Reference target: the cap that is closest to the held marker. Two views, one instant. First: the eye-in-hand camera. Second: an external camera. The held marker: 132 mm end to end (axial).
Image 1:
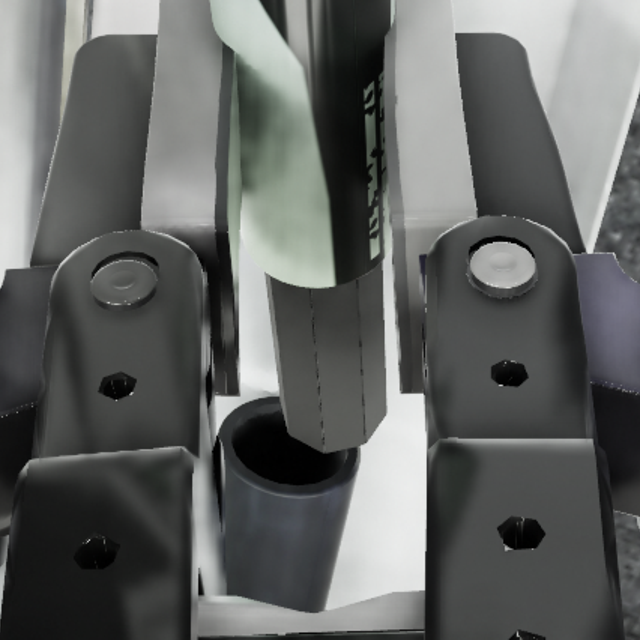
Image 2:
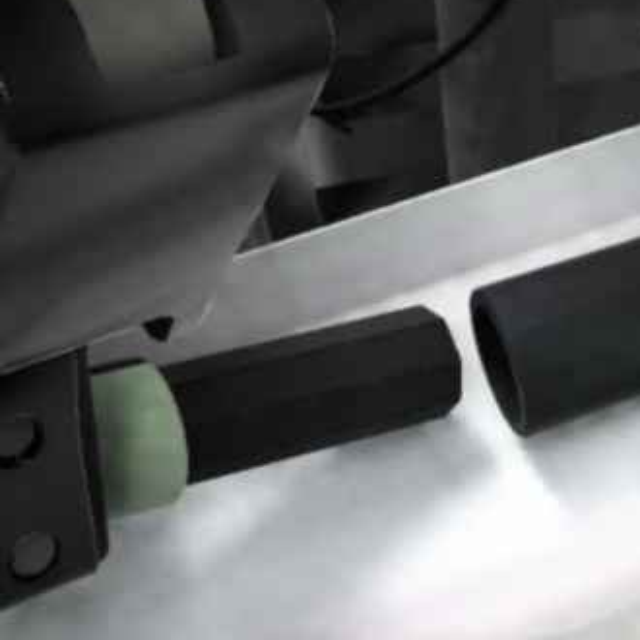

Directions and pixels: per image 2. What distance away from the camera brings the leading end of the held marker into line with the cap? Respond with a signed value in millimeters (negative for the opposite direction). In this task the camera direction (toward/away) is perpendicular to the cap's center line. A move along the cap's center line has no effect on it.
-3.8

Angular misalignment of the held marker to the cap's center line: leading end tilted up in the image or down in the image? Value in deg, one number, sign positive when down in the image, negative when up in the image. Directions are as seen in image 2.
+3.8

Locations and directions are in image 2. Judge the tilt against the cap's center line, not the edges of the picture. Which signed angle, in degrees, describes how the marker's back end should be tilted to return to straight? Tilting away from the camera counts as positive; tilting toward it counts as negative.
+18.6°

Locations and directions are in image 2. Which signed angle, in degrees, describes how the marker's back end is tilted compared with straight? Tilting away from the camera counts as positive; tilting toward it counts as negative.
-18.6°

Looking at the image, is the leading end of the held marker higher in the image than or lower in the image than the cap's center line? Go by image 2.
higher

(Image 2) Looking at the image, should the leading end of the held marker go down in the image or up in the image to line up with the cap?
down
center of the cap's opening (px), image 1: (289, 443)
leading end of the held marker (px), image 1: (333, 407)
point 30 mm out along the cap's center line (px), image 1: (323, 259)
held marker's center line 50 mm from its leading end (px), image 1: (313, 147)
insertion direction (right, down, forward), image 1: [-0.13, 0.81, 0.57]
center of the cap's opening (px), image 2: (497, 364)
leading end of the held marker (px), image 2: (432, 360)
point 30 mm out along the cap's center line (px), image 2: (257, 445)
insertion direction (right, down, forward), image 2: [0.92, -0.31, 0.25]
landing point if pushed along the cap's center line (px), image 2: (483, 343)
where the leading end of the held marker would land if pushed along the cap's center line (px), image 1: (326, 444)

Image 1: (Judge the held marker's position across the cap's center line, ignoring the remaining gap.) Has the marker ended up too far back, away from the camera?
Yes

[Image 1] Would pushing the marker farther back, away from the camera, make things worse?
Yes
